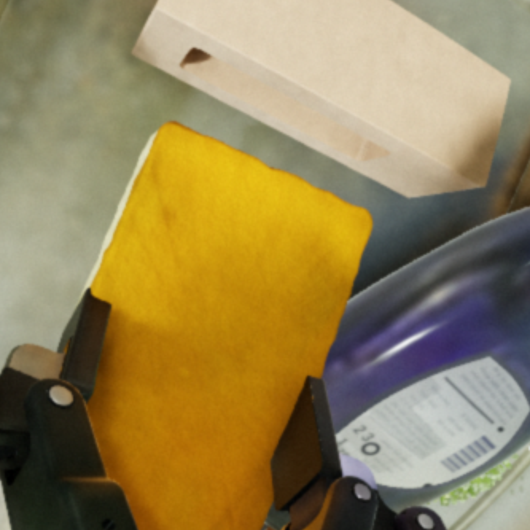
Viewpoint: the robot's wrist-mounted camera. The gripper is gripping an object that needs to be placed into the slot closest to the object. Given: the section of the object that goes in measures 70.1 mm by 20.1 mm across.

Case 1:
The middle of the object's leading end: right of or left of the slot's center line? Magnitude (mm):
Right, 2 mm

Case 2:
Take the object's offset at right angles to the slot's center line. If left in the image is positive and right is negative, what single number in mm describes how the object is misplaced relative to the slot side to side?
-2 mm

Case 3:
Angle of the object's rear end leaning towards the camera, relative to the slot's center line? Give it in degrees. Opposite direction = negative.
+1

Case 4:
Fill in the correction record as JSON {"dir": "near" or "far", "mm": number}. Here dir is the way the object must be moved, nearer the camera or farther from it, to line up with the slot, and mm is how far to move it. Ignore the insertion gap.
{"dir": "far", "mm": 7}

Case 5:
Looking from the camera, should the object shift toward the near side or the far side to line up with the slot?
Far side

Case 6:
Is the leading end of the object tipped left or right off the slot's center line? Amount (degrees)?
Left, 2°

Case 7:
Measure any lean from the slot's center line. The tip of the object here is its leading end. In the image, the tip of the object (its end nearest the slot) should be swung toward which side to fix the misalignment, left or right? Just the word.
right

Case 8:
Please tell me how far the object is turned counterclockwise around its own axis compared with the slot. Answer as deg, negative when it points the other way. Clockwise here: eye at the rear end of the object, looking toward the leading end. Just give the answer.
-2

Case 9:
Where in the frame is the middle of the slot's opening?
[285, 109]

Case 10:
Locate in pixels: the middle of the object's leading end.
[267, 170]

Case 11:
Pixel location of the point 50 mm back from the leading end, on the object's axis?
[205, 332]

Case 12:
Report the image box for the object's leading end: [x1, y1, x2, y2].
[162, 118, 368, 213]

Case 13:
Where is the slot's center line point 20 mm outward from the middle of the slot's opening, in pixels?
[262, 166]

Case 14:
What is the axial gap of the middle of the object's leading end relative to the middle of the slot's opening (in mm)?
22 mm

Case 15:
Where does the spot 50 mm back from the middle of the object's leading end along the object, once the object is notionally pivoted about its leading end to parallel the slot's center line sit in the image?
[200, 330]

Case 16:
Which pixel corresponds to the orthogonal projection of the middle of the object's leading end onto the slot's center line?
[259, 173]

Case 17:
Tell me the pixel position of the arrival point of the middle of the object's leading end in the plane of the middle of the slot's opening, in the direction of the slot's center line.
[294, 104]

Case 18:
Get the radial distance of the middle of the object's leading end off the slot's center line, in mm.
7 mm
